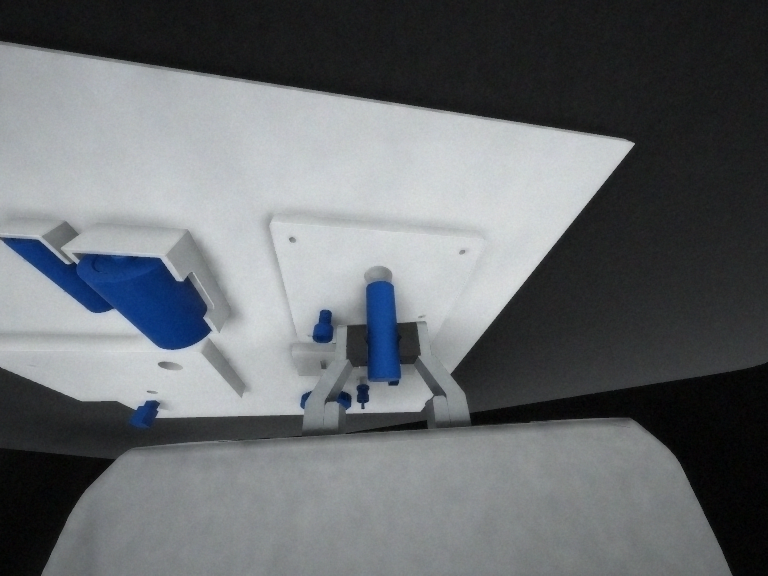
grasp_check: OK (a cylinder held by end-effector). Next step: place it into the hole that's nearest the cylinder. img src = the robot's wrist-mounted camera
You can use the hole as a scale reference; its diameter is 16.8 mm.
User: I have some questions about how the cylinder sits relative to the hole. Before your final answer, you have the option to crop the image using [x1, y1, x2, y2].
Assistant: [300, 250, 490, 440]
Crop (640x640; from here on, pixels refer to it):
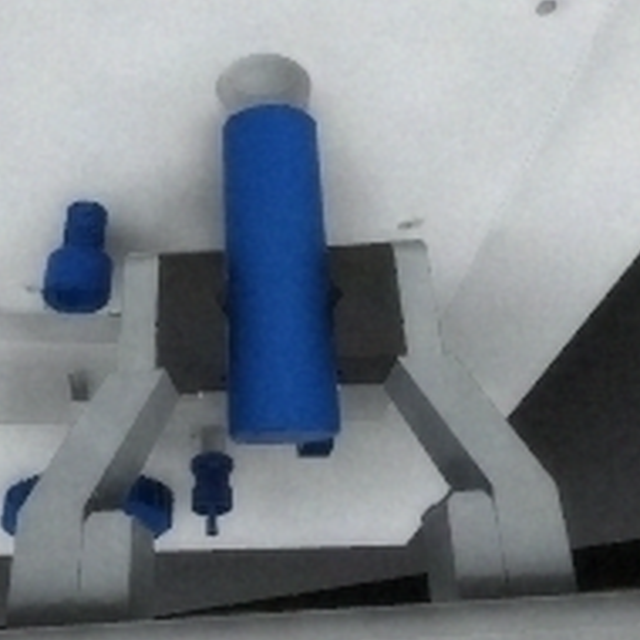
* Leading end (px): (269, 126)
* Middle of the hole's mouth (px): (263, 90)
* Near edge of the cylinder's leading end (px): (267, 103)
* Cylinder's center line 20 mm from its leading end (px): (275, 239)
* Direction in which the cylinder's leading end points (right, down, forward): [-0.05, -0.88, 0.47]
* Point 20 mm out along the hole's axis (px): (269, 177)
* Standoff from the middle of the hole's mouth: 10 mm
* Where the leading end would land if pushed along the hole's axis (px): (266, 86)
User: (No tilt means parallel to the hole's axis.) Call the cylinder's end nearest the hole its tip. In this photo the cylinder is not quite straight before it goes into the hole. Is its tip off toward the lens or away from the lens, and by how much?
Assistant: Toward the lens, 15°
